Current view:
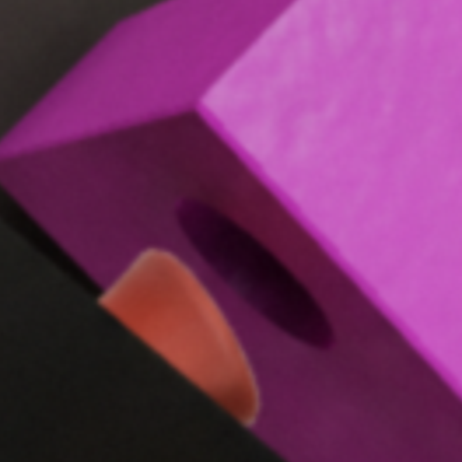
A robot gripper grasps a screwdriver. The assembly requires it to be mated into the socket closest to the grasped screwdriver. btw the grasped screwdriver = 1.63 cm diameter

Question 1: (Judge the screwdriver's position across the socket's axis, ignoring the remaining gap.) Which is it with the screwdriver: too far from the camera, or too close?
Too close to the camera, 3 mm.
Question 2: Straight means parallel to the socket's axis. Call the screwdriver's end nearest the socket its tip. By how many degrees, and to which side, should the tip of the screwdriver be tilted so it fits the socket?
15.6° to the left
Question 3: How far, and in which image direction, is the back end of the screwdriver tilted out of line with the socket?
15.6° to the left
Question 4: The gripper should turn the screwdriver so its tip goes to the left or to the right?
So the tip goes to the left.
